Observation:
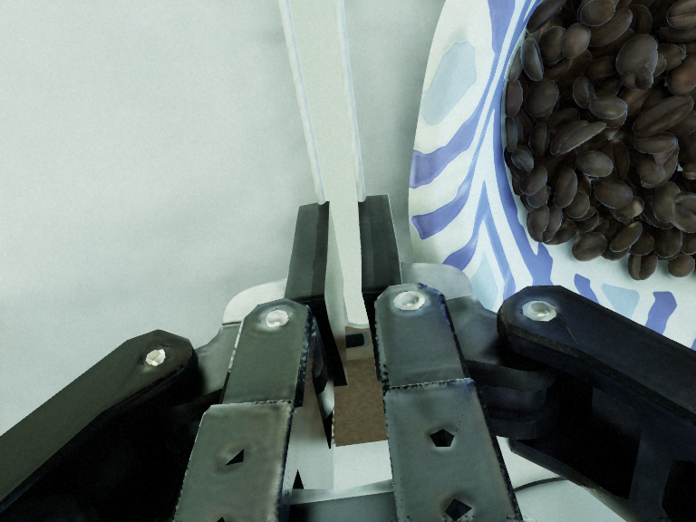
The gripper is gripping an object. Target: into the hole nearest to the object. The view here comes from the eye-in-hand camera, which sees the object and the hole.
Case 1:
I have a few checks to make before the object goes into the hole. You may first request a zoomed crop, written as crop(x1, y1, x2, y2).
crop(240, 200, 440, 400)
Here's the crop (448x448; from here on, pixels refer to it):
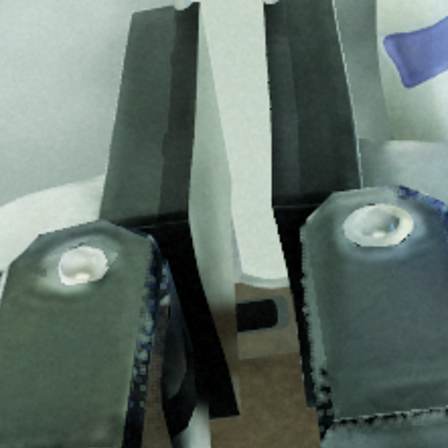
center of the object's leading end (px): x=273, y=283
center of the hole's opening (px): x=227, y=319
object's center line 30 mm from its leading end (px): x=236, y=54
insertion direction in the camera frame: [0.15, 0.82, 0.55]
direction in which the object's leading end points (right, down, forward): [0.13, 0.82, 0.55]
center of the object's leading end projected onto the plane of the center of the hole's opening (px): x=282, y=334

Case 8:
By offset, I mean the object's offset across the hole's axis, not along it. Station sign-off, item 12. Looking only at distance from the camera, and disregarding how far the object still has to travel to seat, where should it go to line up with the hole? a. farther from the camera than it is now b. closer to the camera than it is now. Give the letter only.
a

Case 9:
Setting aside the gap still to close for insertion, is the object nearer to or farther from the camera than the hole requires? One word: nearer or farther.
nearer

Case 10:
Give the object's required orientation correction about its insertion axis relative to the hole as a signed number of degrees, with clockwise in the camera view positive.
-11°

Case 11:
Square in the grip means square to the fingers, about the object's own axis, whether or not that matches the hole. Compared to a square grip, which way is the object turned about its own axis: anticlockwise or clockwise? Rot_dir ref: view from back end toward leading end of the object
clockwise

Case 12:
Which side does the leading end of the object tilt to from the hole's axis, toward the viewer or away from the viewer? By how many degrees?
0 degrees
